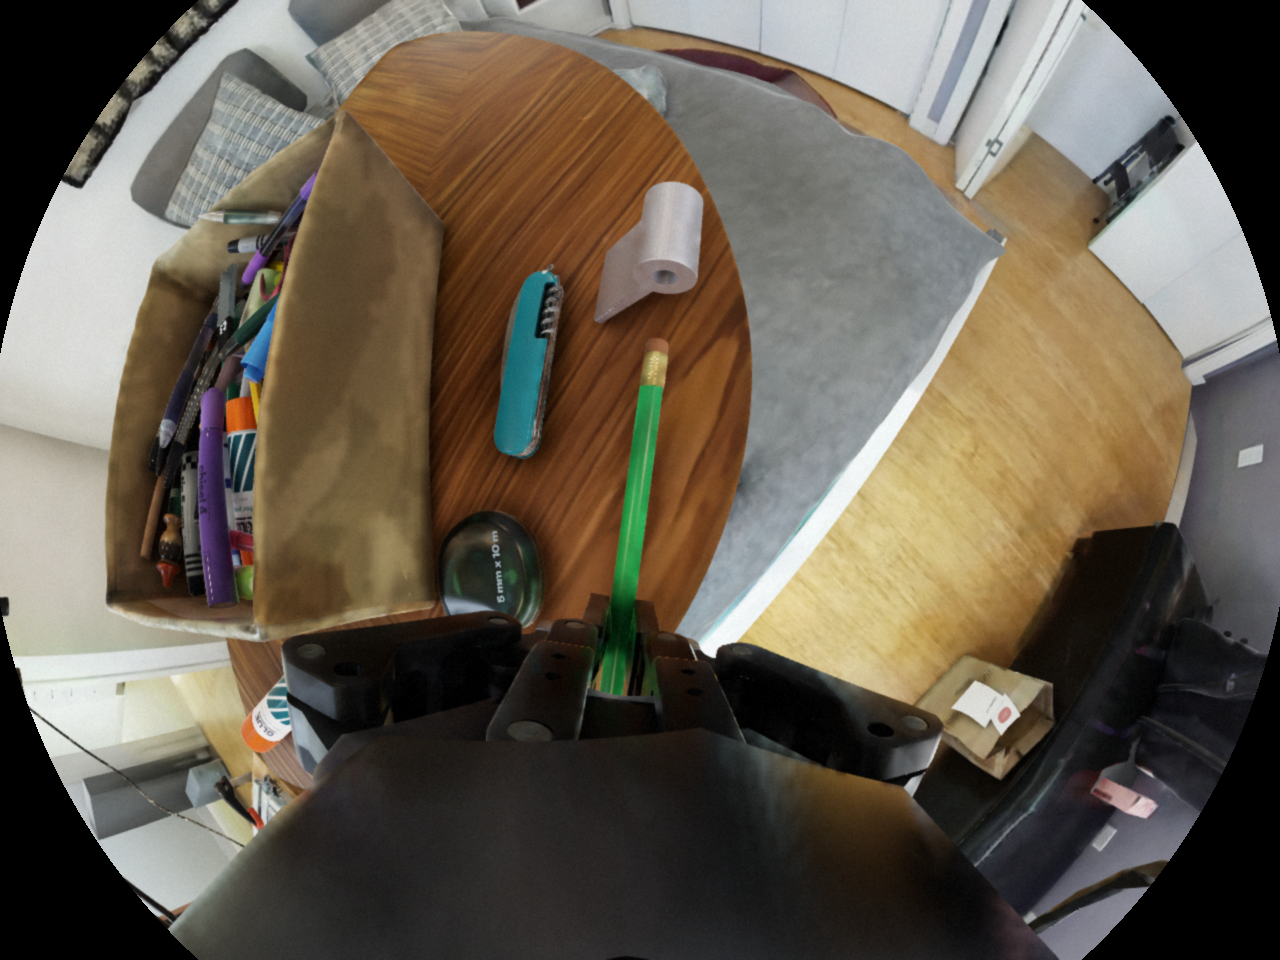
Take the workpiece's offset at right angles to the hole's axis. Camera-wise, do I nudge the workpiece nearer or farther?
nearer

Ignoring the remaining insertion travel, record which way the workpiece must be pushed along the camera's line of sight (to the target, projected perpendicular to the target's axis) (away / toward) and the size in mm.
Toward, 4 mm

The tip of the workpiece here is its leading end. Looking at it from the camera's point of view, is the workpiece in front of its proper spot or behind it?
behind
